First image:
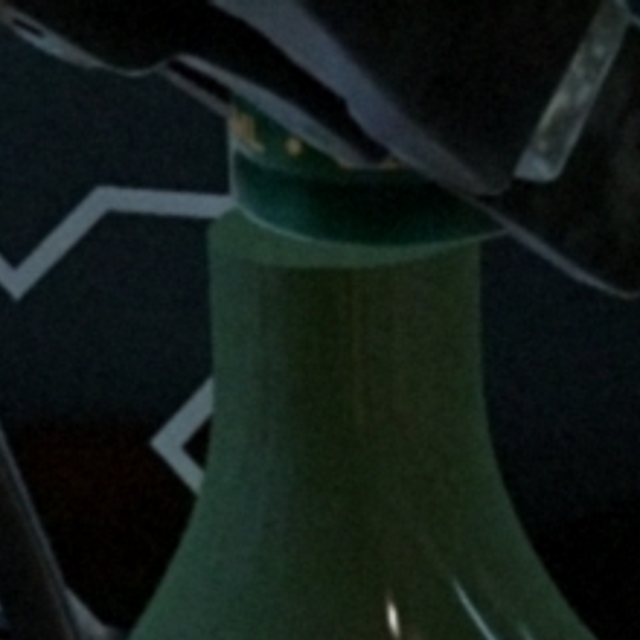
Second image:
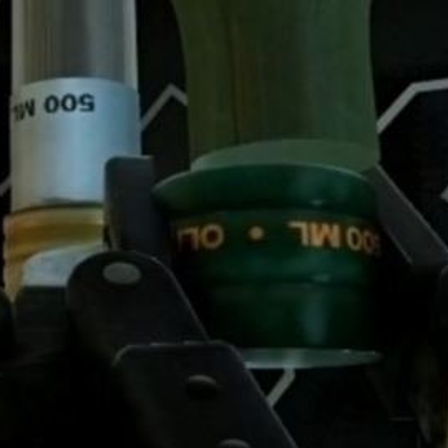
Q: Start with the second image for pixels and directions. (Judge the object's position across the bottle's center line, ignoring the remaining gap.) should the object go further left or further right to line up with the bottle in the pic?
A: further right
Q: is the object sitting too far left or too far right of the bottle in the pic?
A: too far left
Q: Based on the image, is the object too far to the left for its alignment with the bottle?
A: Yes
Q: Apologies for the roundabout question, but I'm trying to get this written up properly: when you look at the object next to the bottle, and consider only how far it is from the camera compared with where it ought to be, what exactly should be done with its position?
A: Move it closer to the camera
